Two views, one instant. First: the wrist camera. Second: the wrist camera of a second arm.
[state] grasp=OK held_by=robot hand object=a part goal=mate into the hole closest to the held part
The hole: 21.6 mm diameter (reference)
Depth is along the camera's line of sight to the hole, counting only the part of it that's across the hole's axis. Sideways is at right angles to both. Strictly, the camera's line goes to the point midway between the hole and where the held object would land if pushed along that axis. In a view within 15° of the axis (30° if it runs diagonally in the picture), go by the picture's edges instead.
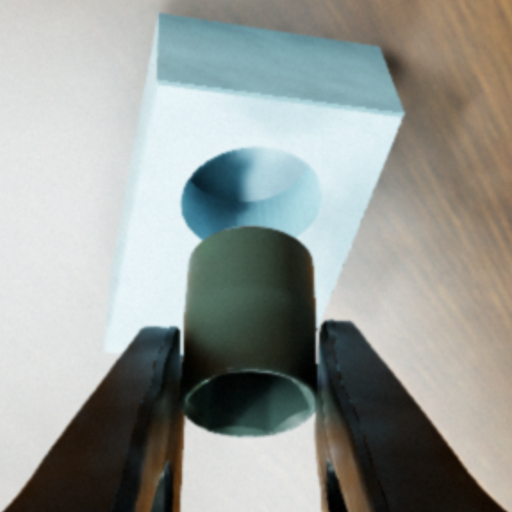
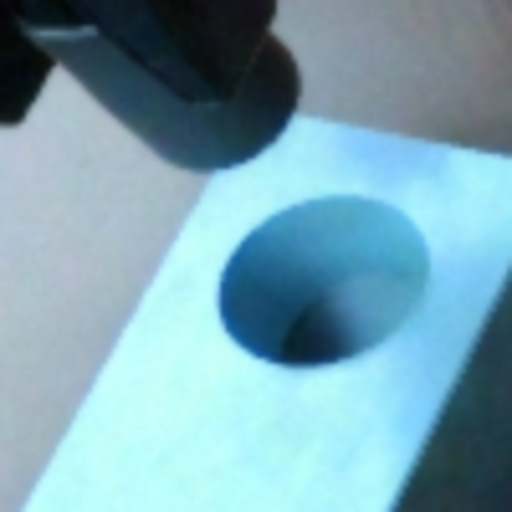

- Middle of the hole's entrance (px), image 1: (252, 202)
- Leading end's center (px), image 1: (251, 263)
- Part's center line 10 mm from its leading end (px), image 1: (250, 332)
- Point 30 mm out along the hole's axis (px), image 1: (271, 375)
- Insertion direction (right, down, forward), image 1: [-0.11, -0.56, 0.82]
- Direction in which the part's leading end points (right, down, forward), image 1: [-0.02, -0.64, 0.77]
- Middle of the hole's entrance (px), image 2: (324, 280)
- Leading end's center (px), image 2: (225, 104)
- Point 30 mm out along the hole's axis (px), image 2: (149, 58)
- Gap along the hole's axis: 17.8 mm
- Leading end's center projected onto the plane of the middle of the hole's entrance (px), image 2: (322, 231)
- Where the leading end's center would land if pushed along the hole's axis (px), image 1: (241, 171)
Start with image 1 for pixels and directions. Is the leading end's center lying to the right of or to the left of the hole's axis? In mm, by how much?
Left, 1.1 mm
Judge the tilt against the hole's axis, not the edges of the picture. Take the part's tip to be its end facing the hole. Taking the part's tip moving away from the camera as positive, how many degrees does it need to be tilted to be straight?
5°
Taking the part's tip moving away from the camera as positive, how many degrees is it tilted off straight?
-5°
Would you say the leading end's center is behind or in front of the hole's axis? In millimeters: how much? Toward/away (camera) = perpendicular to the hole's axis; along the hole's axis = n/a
In front, 6.3 mm
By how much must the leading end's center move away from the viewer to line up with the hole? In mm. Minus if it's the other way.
6.3
